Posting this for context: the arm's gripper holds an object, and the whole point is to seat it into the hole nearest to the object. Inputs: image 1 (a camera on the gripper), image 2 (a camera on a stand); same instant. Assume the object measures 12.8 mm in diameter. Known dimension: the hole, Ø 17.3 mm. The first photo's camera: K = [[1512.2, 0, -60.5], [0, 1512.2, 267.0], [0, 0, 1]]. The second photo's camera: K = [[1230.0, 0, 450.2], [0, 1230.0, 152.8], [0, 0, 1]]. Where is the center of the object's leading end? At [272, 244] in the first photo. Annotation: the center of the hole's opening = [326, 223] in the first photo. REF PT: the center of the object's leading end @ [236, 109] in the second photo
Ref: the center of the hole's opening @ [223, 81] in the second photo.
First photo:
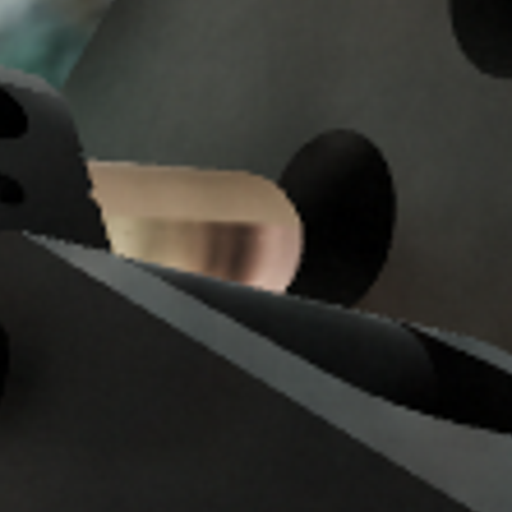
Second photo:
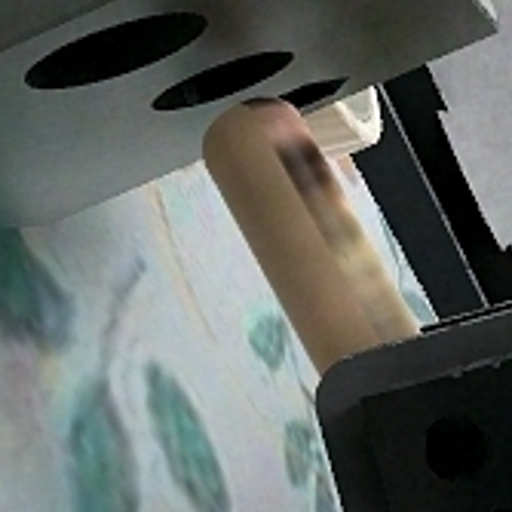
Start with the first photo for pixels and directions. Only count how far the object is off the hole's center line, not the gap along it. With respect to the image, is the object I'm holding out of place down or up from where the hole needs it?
down

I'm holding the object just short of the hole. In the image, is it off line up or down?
down
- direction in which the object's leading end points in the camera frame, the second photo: [-0.49, -0.86, 0.12]
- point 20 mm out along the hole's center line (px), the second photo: [285, 242]

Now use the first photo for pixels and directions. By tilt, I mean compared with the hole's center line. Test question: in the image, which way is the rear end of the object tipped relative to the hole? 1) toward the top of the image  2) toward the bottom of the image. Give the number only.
2

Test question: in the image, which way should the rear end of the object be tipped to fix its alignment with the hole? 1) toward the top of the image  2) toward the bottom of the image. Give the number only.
1
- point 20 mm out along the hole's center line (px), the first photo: [143, 192]
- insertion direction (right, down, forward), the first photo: [0.89, 0.12, 0.44]
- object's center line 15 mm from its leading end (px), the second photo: [296, 219]
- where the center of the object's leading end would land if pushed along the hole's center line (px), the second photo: [228, 88]
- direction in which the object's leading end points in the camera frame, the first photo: [0.85, 0.03, 0.53]
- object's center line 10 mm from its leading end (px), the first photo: [190, 240]

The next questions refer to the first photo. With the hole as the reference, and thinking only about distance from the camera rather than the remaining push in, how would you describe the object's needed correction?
Closer to the camera

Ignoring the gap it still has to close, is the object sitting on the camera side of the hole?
No
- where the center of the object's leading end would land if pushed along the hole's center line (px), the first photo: [296, 248]

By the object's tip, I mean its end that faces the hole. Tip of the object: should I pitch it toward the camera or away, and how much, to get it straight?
Toward, 6°
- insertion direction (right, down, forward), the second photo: [-0.37, -0.92, 0.09]

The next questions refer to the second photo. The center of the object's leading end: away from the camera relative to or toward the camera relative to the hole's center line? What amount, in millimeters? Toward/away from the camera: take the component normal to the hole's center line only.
away, 4.5 mm

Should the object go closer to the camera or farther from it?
Closer

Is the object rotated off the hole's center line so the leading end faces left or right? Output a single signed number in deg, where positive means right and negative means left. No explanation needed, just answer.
-7
